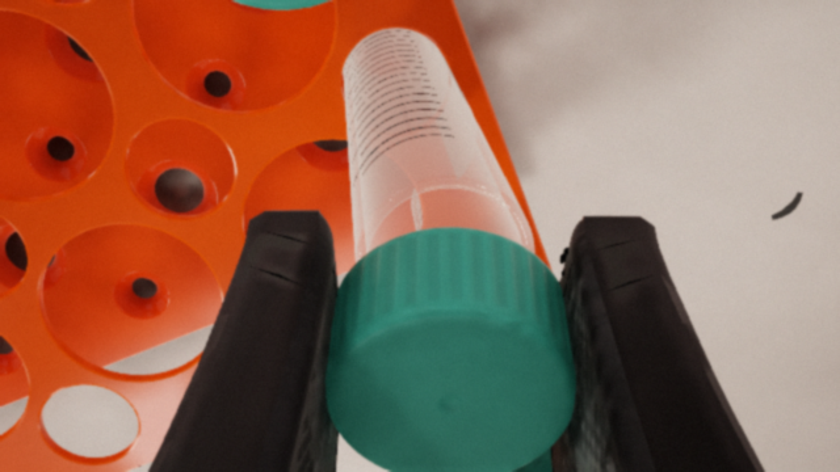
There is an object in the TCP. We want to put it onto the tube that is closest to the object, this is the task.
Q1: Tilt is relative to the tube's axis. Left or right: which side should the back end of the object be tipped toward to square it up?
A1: Right
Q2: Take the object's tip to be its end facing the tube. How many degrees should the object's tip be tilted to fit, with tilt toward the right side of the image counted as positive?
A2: -8.3°
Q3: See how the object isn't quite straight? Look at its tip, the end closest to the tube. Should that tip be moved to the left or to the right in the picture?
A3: Left
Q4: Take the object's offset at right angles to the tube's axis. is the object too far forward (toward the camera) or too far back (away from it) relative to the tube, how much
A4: too far back, 4.7 mm
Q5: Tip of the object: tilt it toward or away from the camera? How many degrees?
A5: Away, 10.2°
